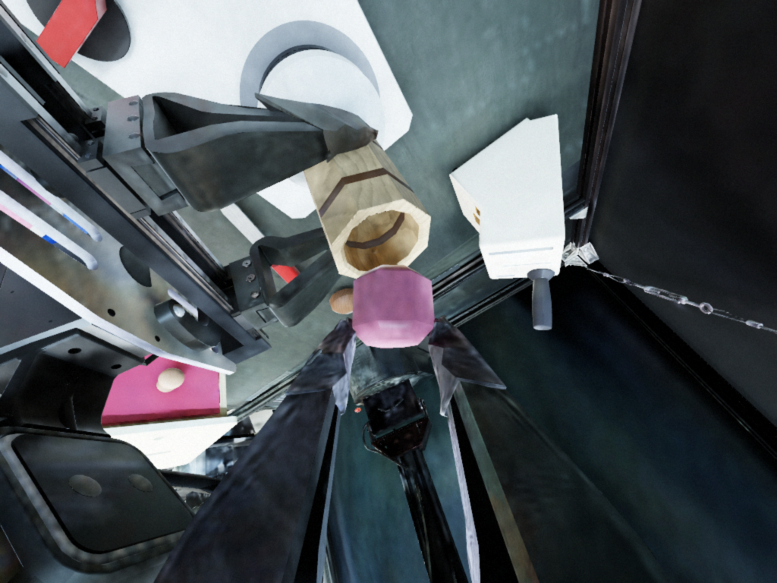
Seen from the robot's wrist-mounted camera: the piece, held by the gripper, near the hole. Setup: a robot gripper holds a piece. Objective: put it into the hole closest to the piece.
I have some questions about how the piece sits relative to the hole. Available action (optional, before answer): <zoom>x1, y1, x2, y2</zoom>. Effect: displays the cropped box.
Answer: <zoom>310, 70, 580, 340</zoom>
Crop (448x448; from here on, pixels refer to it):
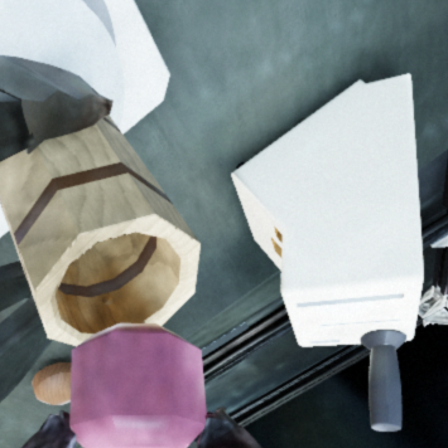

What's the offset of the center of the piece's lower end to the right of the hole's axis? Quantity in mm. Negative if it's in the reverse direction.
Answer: -2.6

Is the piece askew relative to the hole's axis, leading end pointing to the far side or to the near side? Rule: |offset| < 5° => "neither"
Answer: Near side

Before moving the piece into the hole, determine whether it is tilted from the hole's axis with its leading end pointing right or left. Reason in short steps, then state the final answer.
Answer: Leading end at (134, 341)
20 mm back along its center line: (137, 429)
If it were straight, that would be at (170, 415)
The difference has a component of 37.2 px left
At about 4.91 px/mm, that's 37.2 / 4.91 = 7.6 mm
Its rear end leans asin(7.6 / 20) = 22° that way, so its leading end points right
Final answer: Right

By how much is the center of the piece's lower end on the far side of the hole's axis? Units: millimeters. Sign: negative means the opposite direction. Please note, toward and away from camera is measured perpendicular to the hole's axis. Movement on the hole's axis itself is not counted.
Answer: -4.4

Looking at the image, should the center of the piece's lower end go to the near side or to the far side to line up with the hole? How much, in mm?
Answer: Far side, 4.4 mm
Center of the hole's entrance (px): (122, 291)
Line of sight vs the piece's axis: 66°
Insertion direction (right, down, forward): [-0.35, -0.77, 0.53]
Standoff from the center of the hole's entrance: 18.4 mm
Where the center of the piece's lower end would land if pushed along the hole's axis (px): (107, 285)
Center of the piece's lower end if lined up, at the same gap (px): (149, 346)
